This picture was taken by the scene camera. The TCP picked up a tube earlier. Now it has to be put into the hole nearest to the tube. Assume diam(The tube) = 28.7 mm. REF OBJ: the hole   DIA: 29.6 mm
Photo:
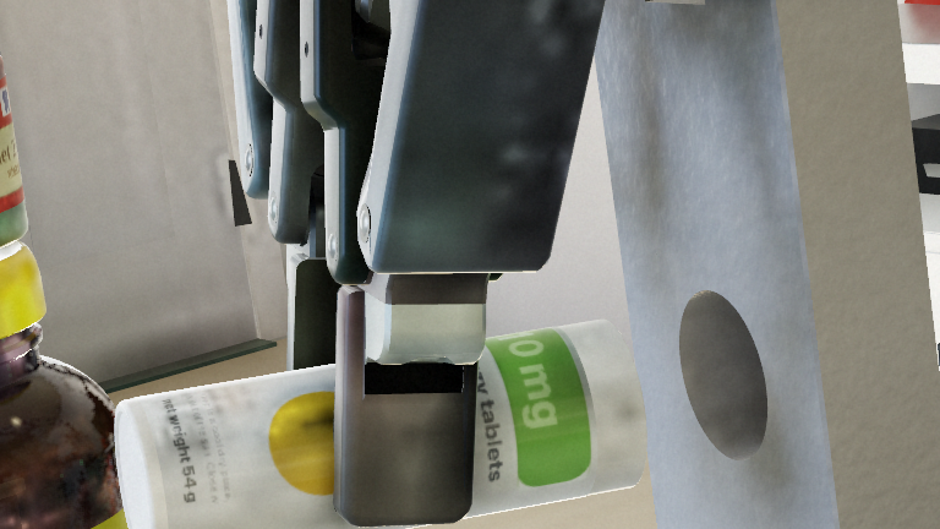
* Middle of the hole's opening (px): (722, 375)
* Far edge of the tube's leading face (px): (590, 410)
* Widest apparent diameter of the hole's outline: 175 px
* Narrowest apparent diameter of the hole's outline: 79 px
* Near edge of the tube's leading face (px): (643, 395)
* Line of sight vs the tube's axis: 71°
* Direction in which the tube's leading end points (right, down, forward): [0.95, -0.15, 0.28]
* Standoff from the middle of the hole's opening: 20 mm
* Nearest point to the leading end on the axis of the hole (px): (616, 401)
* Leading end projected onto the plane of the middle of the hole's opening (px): (721, 377)

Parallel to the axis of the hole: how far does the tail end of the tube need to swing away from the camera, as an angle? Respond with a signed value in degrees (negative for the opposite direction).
-6

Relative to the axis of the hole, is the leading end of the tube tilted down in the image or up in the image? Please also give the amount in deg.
4° down

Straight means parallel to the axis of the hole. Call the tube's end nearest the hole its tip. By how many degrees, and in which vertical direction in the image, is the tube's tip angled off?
4° down
